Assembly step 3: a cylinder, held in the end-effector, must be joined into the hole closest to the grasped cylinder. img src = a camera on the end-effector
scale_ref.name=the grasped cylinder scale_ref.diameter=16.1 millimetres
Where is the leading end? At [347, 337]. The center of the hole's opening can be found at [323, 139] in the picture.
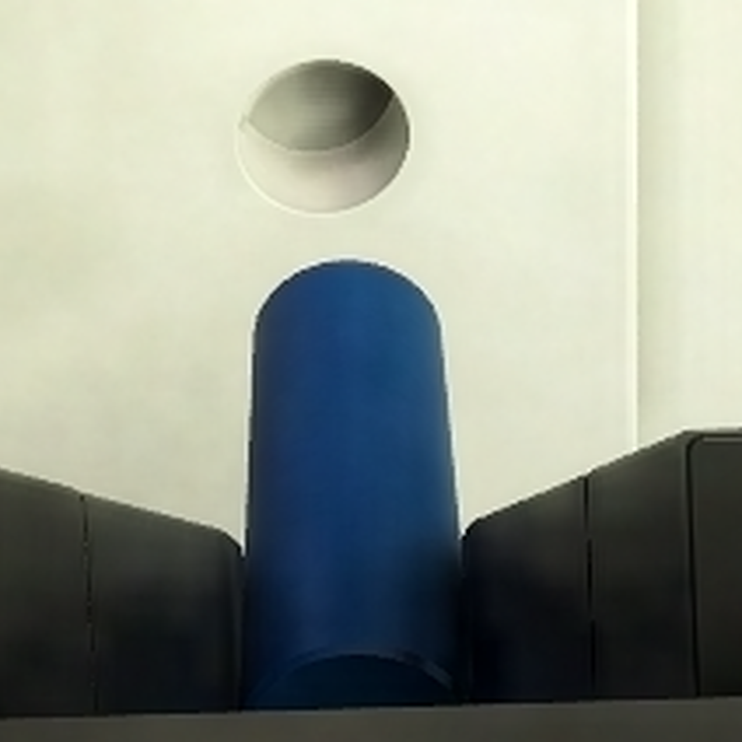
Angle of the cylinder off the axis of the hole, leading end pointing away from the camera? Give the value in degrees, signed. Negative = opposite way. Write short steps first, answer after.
If it were straight, the cylinder would be seen about 32° from end-on
It's seen about 33° from end-on
Its tail end leans 33 - 32 = 1° further from the camera, so its leading end points nearer to the camera
=> -1

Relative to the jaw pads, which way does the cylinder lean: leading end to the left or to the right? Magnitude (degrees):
0 deg

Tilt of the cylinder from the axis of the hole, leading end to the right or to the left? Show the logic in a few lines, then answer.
Leading end at [347, 337]
30 mm back along its center line: [353, 561]
If it were straight, that would be at [379, 554]
The difference has a component of 26.9 px to the left
At about 13.58 px/mm, that's 26.9 / 13.58 = 2.0 mm
Its tail end leans asin(2.0 / 30) = 4° that way, so its leading end points to the right
=> right

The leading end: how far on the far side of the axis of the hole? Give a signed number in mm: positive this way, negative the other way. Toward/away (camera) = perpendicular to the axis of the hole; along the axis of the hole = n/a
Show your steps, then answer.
Leading end at [347, 337], hole at [323, 139]
Gap along the axis ≈ 33.4 mm
Pushed straight in, it lands at [320, 158]
Its miss has a component of 18.4 px further from the camera
Scale that way ≈ 9.01 px/mm
Offset = 18.4 / 9.01 = 2.0 mm
=> 2.0

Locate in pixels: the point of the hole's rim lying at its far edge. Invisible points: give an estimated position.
[334, 213]

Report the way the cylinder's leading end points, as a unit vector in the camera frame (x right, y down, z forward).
[0.04, -0.43, 0.90]

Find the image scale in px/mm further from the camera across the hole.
9.0

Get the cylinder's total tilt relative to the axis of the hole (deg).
4
